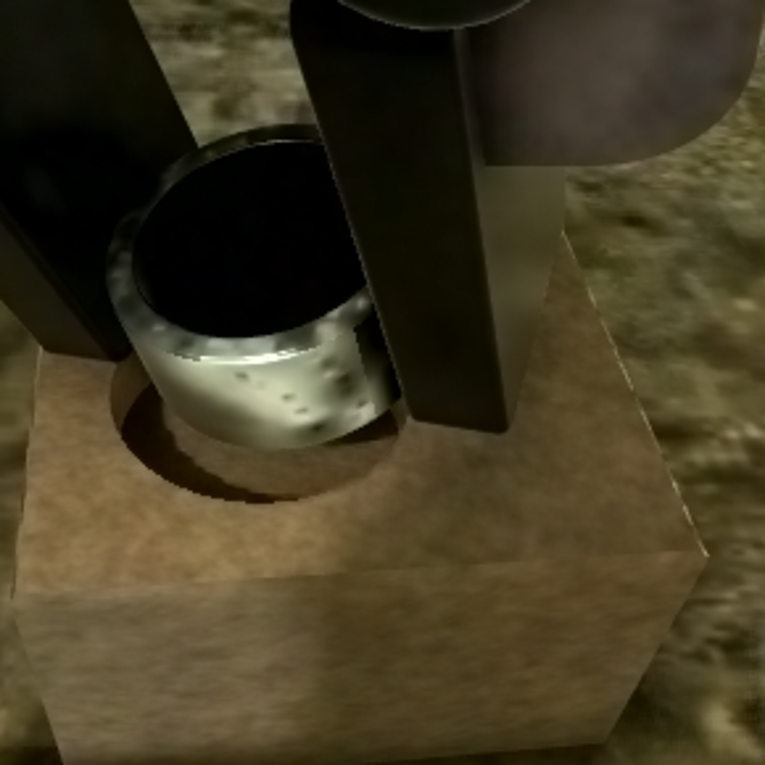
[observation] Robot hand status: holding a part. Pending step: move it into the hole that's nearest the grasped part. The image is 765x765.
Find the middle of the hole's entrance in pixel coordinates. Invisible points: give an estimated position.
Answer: (261, 386)

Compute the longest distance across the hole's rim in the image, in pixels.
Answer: 301 px

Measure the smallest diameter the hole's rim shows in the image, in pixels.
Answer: 211 px

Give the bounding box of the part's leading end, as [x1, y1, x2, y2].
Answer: [151, 221, 440, 452]

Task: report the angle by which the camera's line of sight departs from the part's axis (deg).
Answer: 42.2°

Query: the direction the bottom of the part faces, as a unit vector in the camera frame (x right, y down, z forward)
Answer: [0.19, 0.55, 0.82]

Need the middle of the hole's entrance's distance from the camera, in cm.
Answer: 8.3 cm

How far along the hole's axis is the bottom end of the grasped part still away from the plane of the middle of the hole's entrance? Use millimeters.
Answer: 4.6 mm

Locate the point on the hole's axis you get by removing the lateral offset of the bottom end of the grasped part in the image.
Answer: (261, 345)

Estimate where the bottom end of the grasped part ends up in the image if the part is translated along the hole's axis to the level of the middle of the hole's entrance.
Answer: (292, 369)

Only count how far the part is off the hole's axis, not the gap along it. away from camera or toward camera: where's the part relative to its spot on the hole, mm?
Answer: away from camera, 2.2 mm

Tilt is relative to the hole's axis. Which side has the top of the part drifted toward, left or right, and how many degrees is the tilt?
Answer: Left, 13.7°

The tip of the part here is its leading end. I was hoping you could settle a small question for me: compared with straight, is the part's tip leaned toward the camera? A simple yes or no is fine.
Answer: No

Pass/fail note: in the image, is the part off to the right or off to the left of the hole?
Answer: Off to the right
